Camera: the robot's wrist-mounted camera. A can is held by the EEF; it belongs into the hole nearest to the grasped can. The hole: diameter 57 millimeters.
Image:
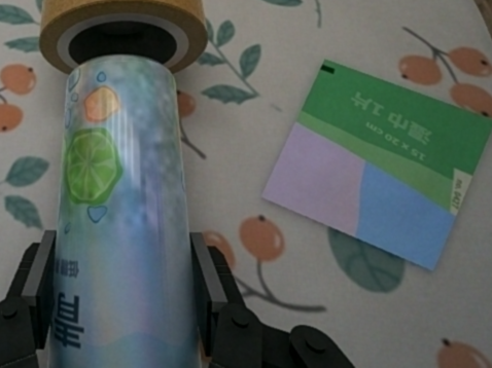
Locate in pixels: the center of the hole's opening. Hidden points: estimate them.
[122, 51]

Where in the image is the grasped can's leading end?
[120, 75]

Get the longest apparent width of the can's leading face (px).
97

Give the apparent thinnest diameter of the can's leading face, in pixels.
41

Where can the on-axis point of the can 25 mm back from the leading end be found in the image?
[120, 121]

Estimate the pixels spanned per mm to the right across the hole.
1.9

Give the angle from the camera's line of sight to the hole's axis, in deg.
61

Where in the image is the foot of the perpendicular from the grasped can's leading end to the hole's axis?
[122, 72]

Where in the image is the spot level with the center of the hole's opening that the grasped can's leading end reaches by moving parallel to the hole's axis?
[119, 55]

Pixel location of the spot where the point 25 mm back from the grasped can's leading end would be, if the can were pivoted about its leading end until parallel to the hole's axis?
[121, 121]

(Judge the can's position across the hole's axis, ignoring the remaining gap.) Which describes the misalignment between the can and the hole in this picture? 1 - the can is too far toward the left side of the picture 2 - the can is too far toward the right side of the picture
1

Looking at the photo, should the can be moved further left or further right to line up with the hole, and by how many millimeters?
Further right, 1.2 mm

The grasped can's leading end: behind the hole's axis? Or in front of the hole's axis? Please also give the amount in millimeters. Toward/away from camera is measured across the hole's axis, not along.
4.5 mm behind

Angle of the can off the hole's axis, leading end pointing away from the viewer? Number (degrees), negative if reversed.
0

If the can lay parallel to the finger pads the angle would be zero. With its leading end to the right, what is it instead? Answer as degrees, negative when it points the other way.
0
